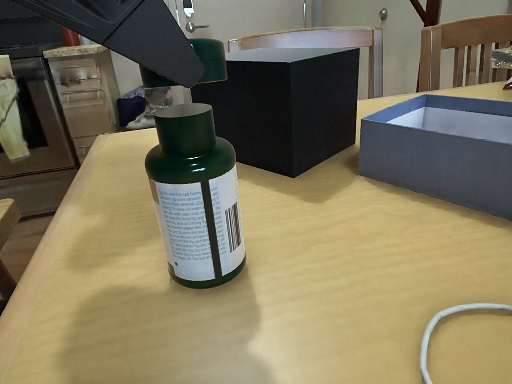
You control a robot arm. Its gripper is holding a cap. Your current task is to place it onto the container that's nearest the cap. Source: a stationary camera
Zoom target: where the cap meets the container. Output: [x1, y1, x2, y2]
[140, 30, 290, 180]
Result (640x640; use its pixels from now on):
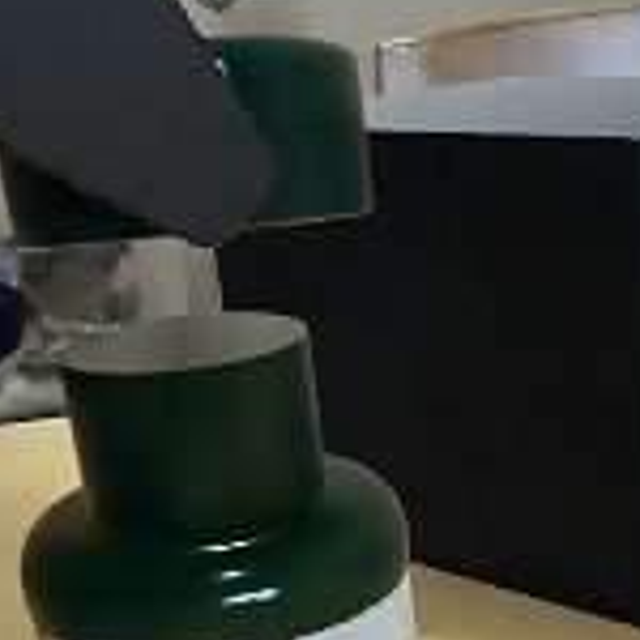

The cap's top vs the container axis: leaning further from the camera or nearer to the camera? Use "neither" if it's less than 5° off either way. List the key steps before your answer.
If it were straight, the cap would be seen about 82° from end-on
It's seen about 90° from end-on
Its top leans 90 - 82 = 8° further from the camera, so its bottom points nearer to the camera
Answer: Further

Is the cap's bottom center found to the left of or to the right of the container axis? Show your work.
Bottom at (198, 232), container at (183, 340)
Gap along the axis ≈ 15.0 mm
Pushed straight on, it lands at (219, 365)
Its miss has a component of 31.2 px to the right
Scale that way ≈ 8.41 px/mm
Offset = 31.2 / 8.41 = 3.7 mm
Answer: Right

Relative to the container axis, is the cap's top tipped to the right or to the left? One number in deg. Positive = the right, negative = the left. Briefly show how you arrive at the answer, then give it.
Bottom at (198, 232)
10 mm back along its center line: (183, 137)
If it were straight, that would be at (184, 137)
The difference has a component of 0.4 px to the left
At about 9.28 px/mm, that's 0.4 / 9.28 = 0.0 mm
Its top leans asin(0.0 / 10) = 0° that way
Answer: 0
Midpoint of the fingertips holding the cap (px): (239, 222)
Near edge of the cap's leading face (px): (201, 233)
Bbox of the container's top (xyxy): [56, 312, 308, 373]
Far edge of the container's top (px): (180, 316)
